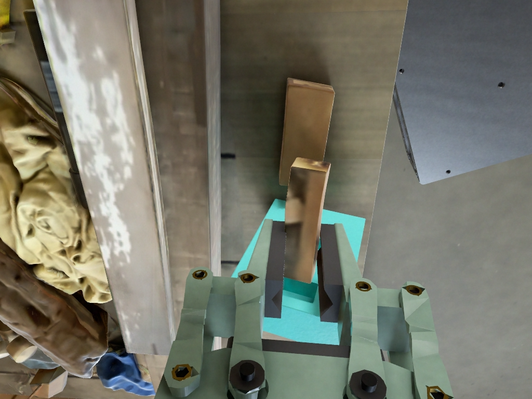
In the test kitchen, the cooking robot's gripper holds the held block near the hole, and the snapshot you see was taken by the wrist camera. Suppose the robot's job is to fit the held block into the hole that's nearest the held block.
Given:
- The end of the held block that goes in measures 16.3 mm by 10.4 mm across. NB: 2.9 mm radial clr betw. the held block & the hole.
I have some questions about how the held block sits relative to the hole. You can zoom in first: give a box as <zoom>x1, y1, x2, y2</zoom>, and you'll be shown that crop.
<zoom>210, 150, 400, 340</zoom>
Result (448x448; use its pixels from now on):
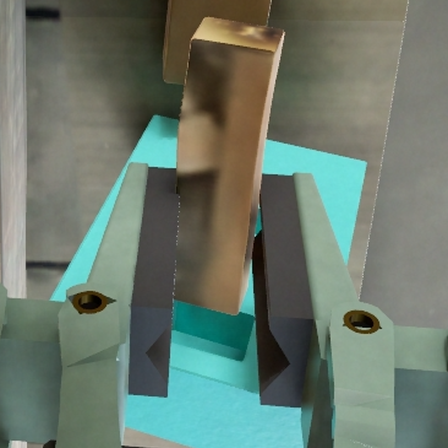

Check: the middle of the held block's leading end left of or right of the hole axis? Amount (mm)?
0.1 mm left

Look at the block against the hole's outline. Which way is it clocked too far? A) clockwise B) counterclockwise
A

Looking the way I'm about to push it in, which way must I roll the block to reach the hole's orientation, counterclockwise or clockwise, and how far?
Counterclockwise, 2°.

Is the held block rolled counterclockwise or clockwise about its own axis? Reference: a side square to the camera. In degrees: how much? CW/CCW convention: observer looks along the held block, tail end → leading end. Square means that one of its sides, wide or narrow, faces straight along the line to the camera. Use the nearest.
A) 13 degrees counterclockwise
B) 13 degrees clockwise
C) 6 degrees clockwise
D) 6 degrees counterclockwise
B

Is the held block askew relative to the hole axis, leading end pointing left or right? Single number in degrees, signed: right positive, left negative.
1

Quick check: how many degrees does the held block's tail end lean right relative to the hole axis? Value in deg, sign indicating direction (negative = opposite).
-1

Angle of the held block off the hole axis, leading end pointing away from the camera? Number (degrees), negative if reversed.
0

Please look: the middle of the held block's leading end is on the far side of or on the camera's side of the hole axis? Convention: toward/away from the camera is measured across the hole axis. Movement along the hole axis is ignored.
camera's side

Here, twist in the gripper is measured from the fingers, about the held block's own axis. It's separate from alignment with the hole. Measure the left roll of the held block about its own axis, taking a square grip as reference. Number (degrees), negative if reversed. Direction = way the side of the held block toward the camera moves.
16

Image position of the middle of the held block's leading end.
(210, 295)

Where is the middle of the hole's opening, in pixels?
(207, 326)

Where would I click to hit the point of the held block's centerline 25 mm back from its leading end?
(217, 215)

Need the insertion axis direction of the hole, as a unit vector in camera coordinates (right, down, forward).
[-0.04, 0.82, 0.57]

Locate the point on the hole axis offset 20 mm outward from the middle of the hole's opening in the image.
(214, 268)

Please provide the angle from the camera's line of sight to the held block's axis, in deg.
45

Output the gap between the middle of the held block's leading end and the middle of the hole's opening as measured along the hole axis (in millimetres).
13.8

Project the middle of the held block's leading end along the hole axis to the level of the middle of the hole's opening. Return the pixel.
(205, 334)

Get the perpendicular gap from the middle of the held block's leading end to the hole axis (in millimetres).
2.7
